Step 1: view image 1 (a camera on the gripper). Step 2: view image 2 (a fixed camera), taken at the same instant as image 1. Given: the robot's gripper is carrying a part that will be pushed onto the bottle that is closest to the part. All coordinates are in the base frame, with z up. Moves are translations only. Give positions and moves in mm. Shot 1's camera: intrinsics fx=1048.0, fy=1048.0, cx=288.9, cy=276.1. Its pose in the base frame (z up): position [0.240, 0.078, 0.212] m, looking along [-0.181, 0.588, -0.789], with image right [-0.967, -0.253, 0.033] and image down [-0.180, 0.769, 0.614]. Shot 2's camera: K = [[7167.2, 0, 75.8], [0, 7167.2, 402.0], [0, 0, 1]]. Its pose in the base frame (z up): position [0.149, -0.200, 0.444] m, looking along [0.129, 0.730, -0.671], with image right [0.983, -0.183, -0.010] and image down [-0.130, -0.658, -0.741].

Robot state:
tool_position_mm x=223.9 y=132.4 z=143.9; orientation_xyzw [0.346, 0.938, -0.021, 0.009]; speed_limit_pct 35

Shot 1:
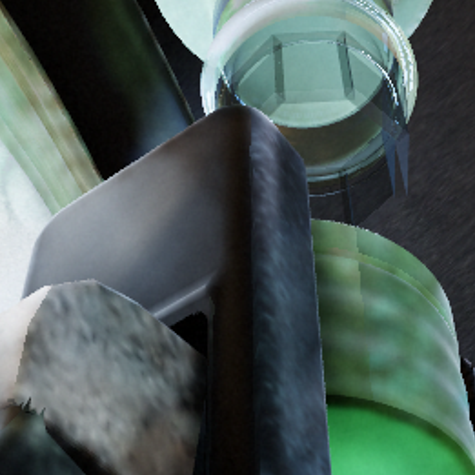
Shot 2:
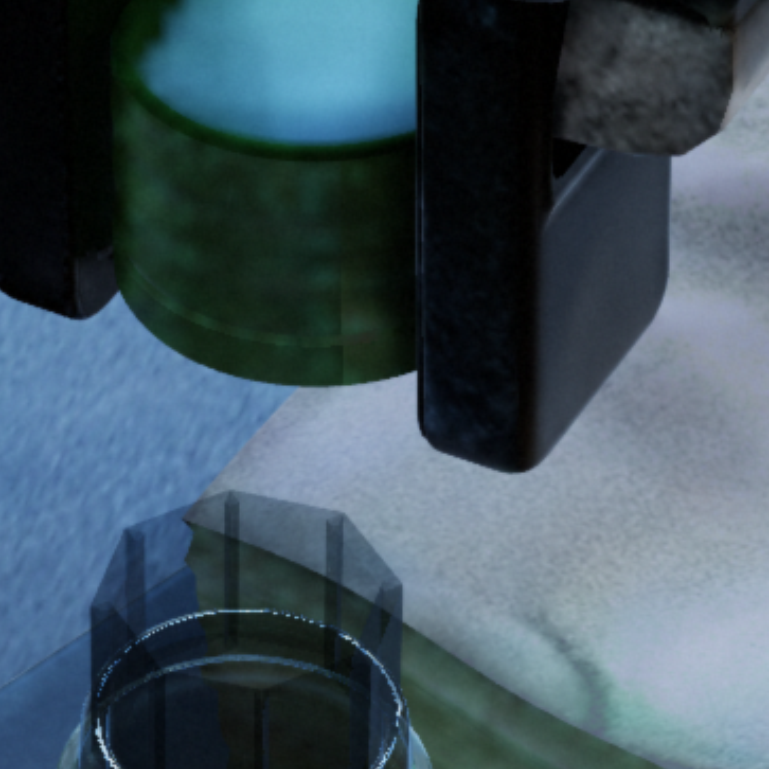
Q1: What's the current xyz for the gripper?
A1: x=223.9 y=132.4 z=143.9
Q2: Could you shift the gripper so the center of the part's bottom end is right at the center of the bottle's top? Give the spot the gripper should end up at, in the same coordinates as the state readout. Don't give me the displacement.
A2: x=219.9 y=134.1 z=114.2
